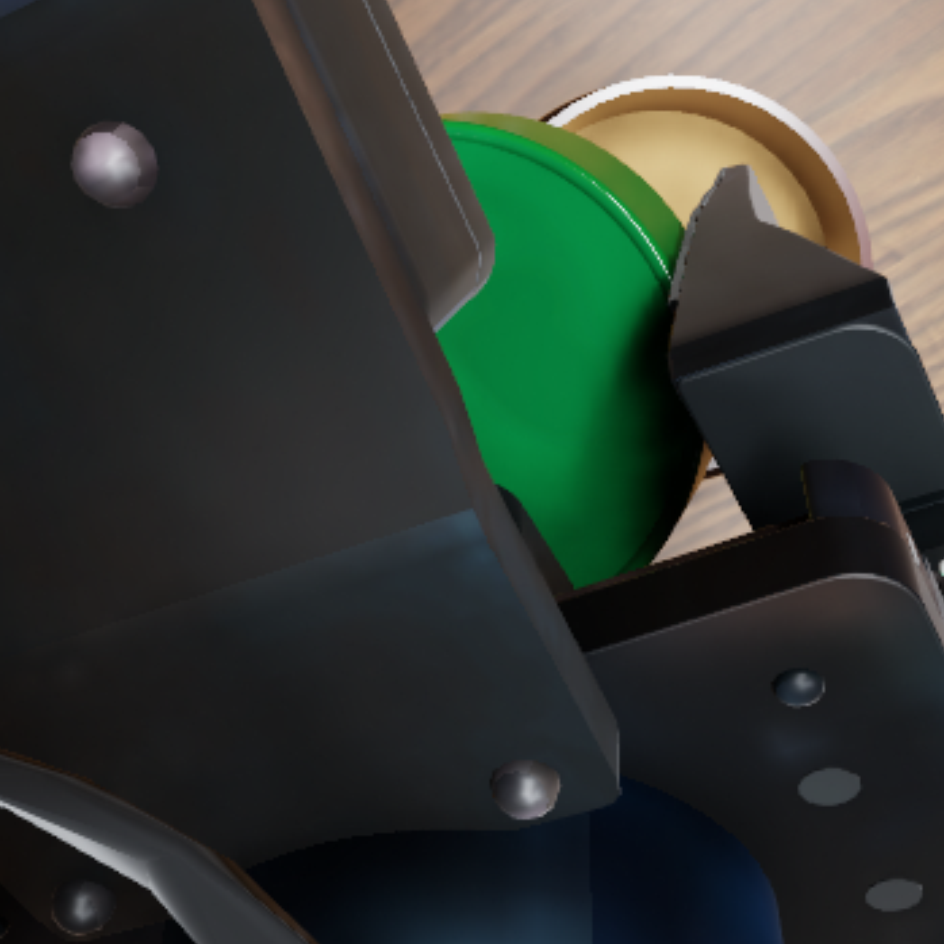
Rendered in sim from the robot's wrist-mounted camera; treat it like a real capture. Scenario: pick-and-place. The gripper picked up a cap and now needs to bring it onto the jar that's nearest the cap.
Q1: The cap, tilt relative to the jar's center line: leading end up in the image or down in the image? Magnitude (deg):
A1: 11 degrees up
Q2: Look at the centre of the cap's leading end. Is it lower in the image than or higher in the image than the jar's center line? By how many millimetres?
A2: 13.9 mm lower
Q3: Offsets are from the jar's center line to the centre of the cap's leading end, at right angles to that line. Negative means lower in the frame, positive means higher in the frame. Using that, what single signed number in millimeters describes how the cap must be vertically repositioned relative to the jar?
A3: +13.9 mm
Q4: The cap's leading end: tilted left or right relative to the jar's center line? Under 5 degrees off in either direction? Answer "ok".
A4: Right
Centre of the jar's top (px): (676, 273)
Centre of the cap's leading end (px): (477, 365)
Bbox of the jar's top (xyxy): [480, 76, 872, 470]
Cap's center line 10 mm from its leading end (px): (457, 380)
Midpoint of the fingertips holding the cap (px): (506, 304)
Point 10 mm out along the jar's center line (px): (686, 268)
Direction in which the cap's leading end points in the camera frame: [0.22, -0.20, 0.95]
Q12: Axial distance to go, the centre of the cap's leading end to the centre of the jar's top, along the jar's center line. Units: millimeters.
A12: Hard to tell from nearly end-on: roughly 16 to 39 mm. A side view would help.
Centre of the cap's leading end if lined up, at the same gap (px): (702, 260)
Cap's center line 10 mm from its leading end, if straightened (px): (478, 365)
